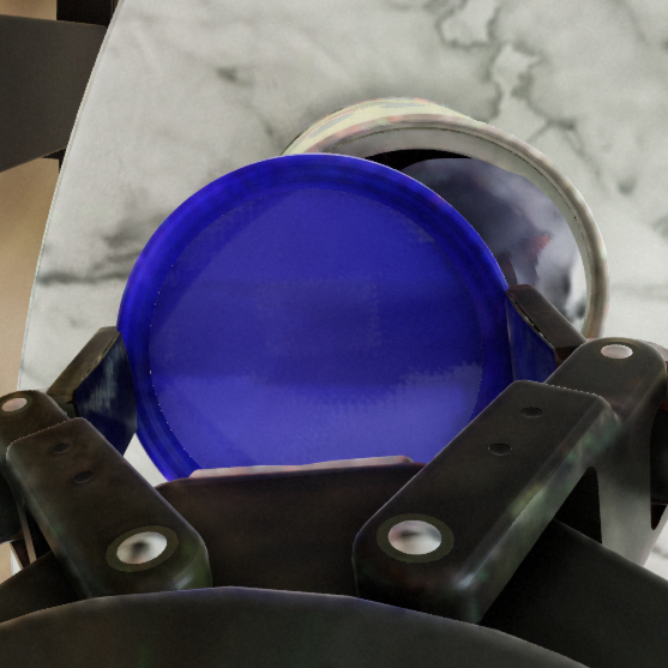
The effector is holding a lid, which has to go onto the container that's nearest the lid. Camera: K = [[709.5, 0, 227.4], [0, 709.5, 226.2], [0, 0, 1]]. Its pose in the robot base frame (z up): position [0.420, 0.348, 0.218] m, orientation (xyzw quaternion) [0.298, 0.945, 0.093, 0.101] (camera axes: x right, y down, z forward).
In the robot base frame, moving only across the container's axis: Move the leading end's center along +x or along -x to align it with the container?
-x
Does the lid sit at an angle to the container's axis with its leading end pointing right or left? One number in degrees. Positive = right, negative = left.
-1
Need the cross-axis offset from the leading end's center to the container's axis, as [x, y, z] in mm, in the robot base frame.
[-23.8, 5.4, 0.0]
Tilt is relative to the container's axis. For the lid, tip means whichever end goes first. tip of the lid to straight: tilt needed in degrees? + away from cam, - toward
-7°
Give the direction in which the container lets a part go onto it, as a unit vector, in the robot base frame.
[0.00, 0.00, -1.00]
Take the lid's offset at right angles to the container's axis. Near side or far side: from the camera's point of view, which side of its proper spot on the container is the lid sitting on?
Far side
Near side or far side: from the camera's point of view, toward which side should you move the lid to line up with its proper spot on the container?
Near side
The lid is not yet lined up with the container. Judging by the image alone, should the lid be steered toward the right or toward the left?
Toward the right
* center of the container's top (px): (412, 301)
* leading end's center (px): (310, 350)
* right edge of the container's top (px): (613, 280)
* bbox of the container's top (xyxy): [230, 114, 611, 467]
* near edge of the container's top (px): (392, 114)
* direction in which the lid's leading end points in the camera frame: [0.13, -0.11, 0.98]
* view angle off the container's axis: 21°
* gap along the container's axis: 9 mm
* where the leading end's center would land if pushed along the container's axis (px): (311, 336)
